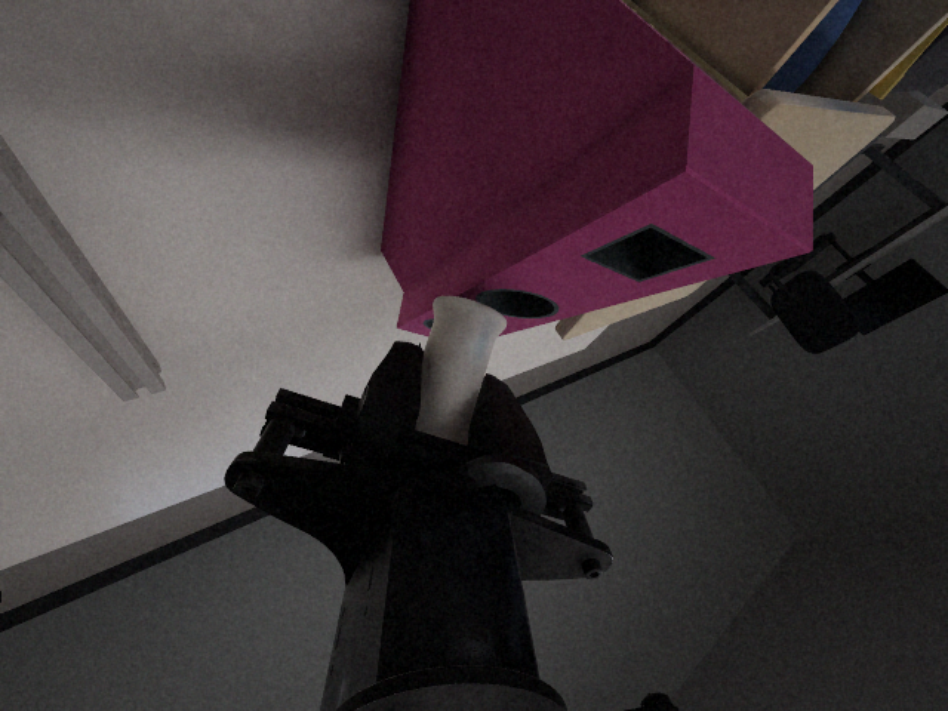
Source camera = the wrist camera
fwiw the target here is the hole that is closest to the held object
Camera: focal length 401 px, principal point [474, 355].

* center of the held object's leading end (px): [470, 311]
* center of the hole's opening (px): [516, 305]
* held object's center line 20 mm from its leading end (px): [455, 360]
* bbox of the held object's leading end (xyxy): [434, 294, 507, 326]
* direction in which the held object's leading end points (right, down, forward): [0.29, -0.94, 0.19]
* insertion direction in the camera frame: [0.16, -0.97, 0.19]
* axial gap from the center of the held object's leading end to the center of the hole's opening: 8 mm
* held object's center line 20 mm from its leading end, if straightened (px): [462, 361]
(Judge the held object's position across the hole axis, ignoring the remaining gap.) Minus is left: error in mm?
-18 mm
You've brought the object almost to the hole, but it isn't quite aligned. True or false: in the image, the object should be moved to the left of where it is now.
False
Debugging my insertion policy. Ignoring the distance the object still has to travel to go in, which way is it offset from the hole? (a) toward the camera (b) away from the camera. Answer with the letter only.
a
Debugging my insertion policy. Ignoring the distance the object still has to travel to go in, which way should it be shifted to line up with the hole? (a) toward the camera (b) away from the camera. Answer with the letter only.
b
